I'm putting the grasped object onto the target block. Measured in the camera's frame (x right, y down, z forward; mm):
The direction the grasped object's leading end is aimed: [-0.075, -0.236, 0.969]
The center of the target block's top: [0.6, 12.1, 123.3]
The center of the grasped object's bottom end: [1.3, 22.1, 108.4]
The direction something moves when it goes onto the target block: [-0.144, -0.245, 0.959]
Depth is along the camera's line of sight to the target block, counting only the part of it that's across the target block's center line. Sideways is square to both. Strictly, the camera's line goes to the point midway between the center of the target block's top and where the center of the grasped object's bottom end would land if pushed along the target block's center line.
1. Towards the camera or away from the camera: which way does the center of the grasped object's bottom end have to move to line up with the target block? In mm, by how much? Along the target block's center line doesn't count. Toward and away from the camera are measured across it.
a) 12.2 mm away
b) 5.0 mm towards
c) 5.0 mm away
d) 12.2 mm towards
b

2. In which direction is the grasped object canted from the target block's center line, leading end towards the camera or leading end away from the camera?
Away

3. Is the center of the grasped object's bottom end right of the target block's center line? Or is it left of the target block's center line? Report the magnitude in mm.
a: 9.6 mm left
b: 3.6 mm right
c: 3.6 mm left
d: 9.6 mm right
c

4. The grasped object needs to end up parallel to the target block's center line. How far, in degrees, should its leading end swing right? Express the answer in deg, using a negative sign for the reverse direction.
-3.5
